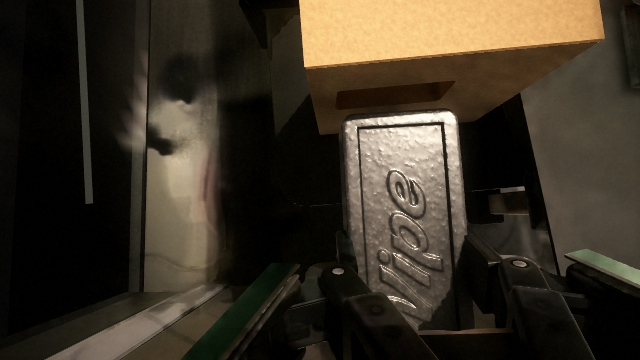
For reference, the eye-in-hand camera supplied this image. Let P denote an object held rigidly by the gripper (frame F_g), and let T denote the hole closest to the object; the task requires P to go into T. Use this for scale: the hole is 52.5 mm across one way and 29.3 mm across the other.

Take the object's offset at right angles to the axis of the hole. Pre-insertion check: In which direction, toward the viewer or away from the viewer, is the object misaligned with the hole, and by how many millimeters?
Away from the viewer, 2.4 mm
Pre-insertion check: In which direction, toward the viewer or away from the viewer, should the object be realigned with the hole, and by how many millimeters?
Toward the viewer, 2.4 mm
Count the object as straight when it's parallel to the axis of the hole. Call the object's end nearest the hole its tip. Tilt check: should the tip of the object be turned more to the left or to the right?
left
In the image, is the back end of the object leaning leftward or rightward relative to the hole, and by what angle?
Leftward, 2°
